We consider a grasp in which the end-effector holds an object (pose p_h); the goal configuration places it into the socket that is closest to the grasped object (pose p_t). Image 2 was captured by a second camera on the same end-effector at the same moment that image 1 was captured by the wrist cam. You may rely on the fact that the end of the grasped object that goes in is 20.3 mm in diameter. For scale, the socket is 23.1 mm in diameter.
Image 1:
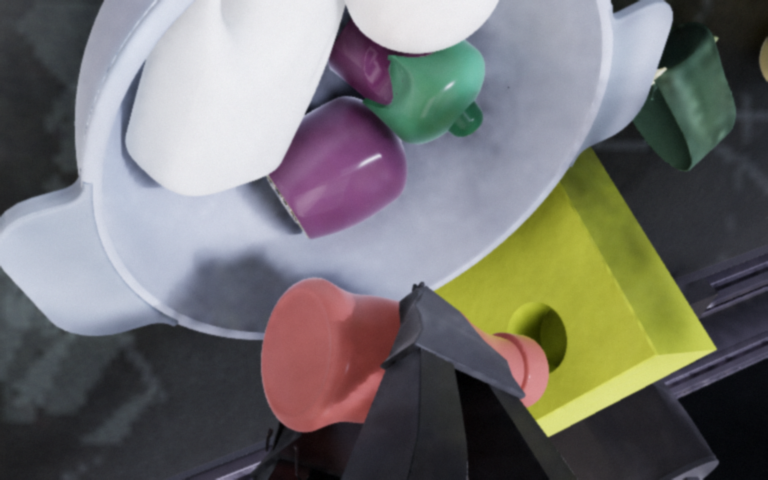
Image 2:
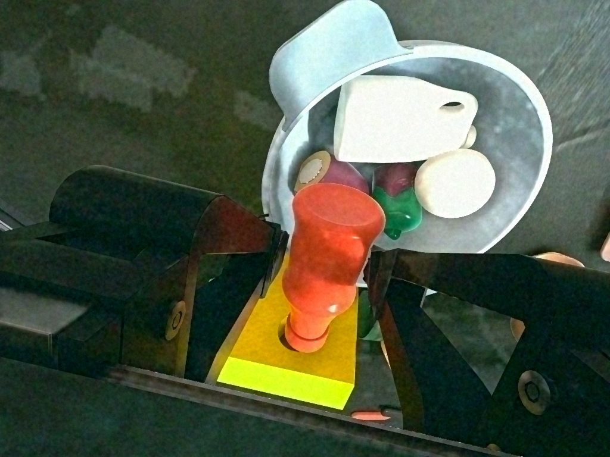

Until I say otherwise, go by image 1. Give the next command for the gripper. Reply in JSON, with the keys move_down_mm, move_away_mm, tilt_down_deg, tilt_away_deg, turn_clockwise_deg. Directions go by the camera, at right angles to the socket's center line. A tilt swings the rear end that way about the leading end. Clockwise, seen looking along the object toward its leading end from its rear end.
{"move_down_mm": -9.3, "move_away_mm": 8.8, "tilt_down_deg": 7, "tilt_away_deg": 1, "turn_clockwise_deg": 0}
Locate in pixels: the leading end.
[520, 371]
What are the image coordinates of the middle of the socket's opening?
[535, 338]
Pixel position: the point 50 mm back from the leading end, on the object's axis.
[386, 359]
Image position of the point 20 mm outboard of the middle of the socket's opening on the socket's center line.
[493, 340]
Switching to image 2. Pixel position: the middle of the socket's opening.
[298, 331]
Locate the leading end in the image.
[305, 334]
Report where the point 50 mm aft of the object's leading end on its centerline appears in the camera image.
[325, 258]
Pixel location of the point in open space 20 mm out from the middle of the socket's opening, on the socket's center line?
[300, 311]
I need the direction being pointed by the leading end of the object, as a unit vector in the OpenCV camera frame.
[-0.16, 0.80, 0.58]
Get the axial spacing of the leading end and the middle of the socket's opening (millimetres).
20.1 mm
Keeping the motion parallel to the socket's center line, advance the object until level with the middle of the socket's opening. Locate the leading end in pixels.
[302, 353]
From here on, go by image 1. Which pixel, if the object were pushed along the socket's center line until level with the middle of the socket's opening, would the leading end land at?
[562, 367]
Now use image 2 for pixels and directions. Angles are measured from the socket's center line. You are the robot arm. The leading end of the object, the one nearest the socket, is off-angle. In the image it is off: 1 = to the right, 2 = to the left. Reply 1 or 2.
2
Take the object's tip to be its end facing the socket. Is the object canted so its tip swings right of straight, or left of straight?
Left
